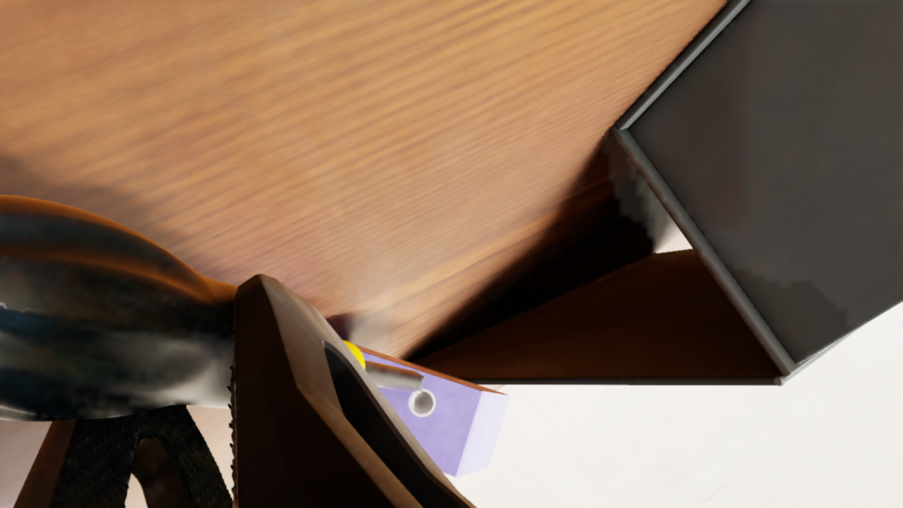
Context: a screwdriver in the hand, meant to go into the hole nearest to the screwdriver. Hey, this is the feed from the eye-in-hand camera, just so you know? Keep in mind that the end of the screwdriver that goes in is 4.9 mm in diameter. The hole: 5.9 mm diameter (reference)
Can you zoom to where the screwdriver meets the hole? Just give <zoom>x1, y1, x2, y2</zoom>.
<zoom>350, 300, 490, 440</zoom>
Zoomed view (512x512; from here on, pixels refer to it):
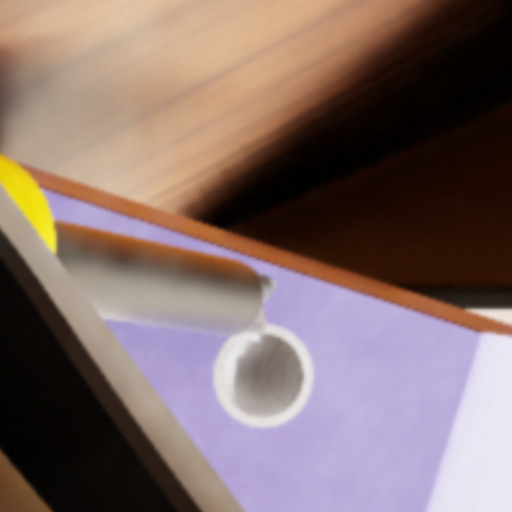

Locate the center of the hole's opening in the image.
(263,375)

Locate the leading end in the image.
(257,303)

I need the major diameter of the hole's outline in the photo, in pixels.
84

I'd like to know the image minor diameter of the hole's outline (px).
80

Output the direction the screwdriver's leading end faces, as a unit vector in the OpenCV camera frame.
[0.29, 0.20, 0.94]

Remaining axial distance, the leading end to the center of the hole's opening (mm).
Unclear when looking along the axis: probably 7 to 31 mm. A side view would settle it.

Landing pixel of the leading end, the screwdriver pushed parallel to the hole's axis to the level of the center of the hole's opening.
(326,314)

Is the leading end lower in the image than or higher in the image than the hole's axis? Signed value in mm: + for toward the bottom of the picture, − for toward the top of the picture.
-4

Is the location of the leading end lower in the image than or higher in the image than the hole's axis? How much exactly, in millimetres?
4 mm higher

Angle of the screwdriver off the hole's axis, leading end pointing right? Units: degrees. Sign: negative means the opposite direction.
5

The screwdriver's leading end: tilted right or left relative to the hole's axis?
right

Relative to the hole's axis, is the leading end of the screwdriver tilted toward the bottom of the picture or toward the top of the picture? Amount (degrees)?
1 degree down

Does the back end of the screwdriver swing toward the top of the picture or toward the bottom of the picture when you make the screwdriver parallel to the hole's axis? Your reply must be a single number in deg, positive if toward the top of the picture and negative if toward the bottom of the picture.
-1

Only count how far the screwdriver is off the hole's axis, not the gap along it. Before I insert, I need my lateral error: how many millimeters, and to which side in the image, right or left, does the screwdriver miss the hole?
5 mm, right

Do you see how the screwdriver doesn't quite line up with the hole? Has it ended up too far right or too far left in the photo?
It's ended up too far right.
